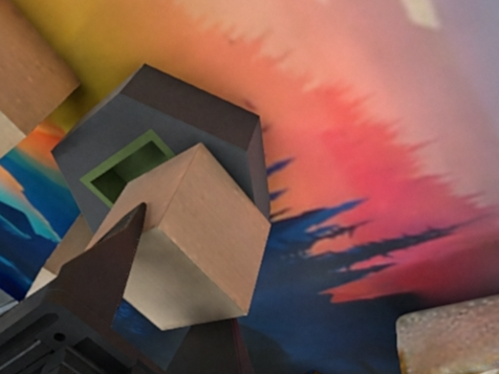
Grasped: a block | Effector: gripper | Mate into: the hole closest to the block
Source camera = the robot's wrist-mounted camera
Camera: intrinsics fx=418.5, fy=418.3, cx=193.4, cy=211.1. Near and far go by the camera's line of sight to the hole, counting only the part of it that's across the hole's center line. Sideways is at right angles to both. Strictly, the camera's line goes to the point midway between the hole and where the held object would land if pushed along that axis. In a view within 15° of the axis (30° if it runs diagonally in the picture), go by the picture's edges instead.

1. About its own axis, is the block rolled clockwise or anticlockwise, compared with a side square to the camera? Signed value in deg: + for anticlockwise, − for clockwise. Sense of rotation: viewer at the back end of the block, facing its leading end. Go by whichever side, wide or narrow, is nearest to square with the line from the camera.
-32
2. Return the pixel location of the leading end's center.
x=197, y=202
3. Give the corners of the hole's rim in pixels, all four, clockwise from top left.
x=89, y=182, x=151, y=139, x=225, y=218, x=158, y=247
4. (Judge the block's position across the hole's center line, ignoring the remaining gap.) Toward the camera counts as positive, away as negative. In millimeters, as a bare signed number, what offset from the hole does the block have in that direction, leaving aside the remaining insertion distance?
15.8
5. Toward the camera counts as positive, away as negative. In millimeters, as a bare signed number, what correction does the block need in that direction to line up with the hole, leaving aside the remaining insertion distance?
-15.8
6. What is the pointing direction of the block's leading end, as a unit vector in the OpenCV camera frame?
[0.31, -0.68, 0.67]
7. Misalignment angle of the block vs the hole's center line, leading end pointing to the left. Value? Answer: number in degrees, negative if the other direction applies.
0
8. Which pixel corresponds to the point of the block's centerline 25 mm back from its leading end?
x=183, y=235
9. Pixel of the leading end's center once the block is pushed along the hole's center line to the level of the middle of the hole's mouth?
x=199, y=200
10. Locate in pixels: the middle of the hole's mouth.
x=155, y=200
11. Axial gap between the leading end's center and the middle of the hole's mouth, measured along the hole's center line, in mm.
2.3 mm
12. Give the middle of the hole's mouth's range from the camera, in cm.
24.4 cm
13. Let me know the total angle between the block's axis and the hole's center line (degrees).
1
